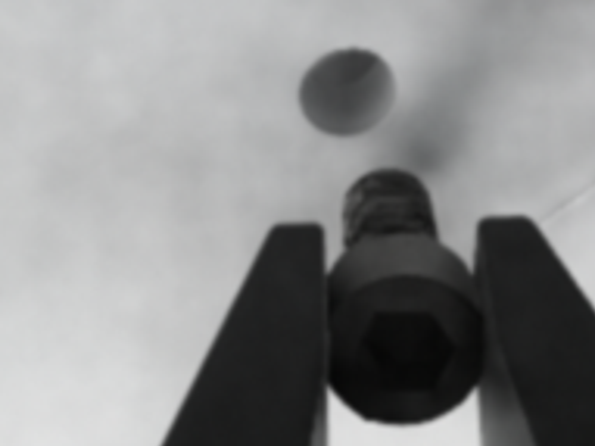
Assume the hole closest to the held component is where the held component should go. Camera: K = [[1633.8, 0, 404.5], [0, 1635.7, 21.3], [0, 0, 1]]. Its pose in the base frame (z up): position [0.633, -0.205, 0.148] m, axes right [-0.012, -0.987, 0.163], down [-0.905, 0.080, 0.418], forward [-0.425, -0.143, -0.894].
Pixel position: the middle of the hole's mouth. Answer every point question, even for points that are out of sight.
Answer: (349,93)

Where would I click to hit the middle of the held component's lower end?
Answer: (386,208)

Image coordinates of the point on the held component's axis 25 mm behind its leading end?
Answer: (402,332)

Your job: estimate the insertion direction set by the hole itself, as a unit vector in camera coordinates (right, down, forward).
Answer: [-0.16, -0.42, 0.89]

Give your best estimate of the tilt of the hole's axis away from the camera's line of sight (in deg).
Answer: 28°

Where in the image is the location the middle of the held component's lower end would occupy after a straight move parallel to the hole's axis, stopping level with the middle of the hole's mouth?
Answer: (377,177)

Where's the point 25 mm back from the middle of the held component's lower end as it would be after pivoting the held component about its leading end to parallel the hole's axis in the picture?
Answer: (435,375)

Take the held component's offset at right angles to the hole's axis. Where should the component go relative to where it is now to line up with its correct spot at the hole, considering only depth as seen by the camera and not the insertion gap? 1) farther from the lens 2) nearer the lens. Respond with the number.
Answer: 2

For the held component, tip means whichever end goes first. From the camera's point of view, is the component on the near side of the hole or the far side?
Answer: The far side.

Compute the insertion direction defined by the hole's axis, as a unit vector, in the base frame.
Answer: [0.00, 0.00, -1.00]

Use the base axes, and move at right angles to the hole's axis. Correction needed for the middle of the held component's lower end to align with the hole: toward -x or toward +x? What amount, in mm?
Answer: +x, 9.2 mm

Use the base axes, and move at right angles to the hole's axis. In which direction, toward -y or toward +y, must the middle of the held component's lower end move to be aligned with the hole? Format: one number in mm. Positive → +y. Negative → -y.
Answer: 2.5

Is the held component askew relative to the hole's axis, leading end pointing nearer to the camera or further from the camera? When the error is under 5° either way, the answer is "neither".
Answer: Further

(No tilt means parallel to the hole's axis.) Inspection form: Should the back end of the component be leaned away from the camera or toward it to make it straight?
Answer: The back end should be leaned 10° away from the camera.

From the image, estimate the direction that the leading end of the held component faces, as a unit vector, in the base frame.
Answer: [-0.16, -0.10, -0.98]

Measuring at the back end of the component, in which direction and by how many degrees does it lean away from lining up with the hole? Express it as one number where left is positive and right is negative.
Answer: +4°

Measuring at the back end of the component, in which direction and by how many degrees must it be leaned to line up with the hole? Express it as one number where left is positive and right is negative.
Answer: -4°
